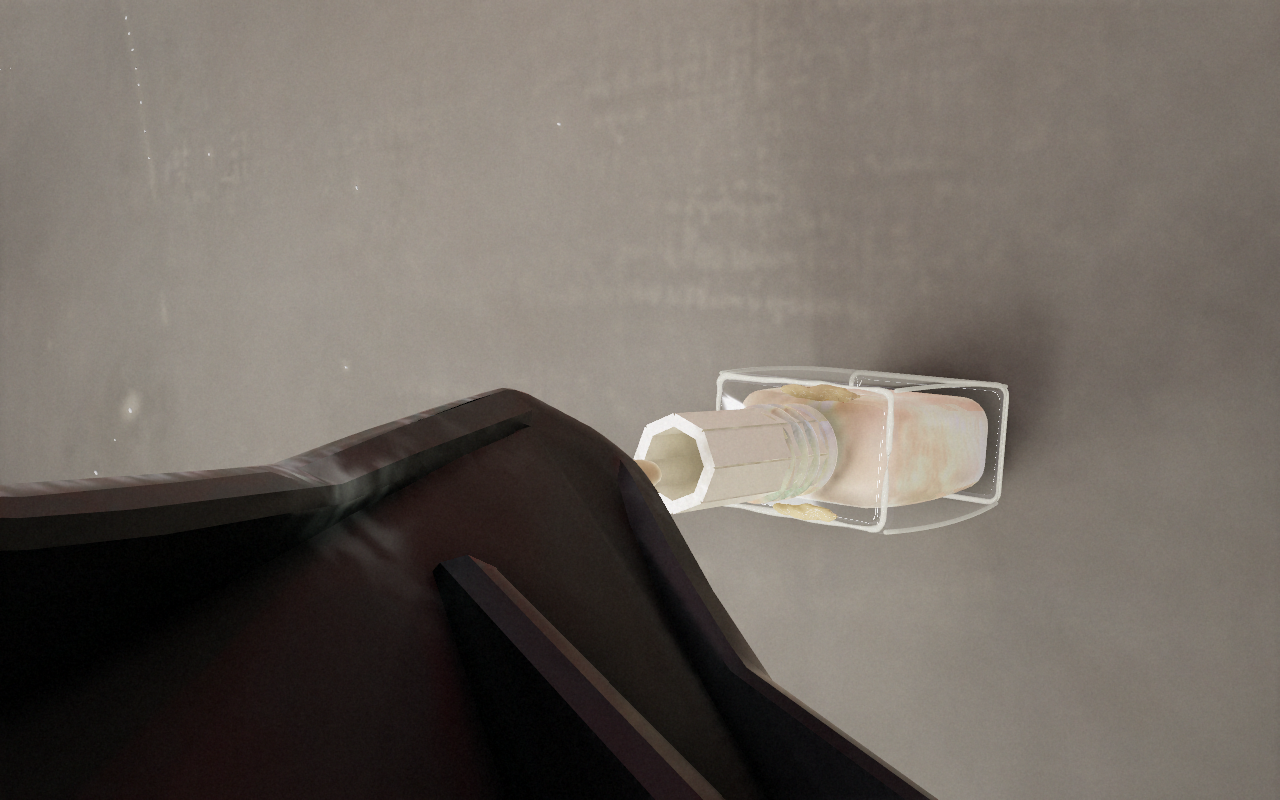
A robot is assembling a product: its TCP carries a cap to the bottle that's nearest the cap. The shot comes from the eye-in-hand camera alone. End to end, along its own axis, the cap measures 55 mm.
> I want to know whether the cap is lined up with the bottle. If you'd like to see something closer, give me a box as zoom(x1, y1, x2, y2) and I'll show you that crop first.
zoom(620, 390, 750, 520)
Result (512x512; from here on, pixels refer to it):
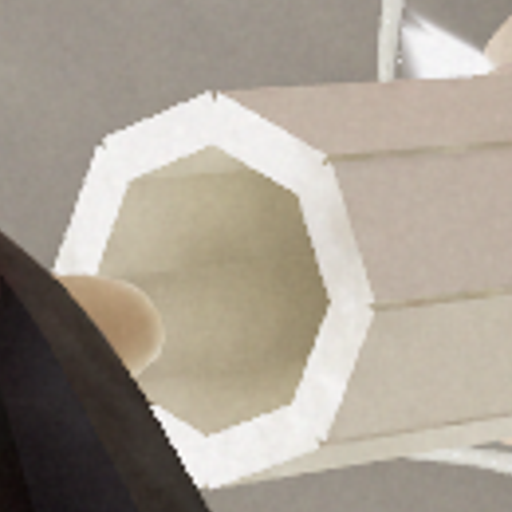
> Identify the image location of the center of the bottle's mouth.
[210, 290]
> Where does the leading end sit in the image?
[111, 311]
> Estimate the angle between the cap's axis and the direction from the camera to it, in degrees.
21
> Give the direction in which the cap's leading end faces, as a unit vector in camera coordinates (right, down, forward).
[0.31, -0.13, 0.94]
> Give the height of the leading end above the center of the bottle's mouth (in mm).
5.3
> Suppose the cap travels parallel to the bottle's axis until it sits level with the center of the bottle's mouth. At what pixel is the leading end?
[226, 297]
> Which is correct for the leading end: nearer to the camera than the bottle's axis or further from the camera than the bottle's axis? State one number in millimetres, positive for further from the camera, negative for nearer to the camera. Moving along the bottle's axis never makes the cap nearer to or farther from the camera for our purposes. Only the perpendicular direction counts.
-0.5
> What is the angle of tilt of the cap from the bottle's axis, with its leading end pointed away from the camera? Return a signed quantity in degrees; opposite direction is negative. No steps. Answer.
+19
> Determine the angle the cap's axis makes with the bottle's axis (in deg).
21
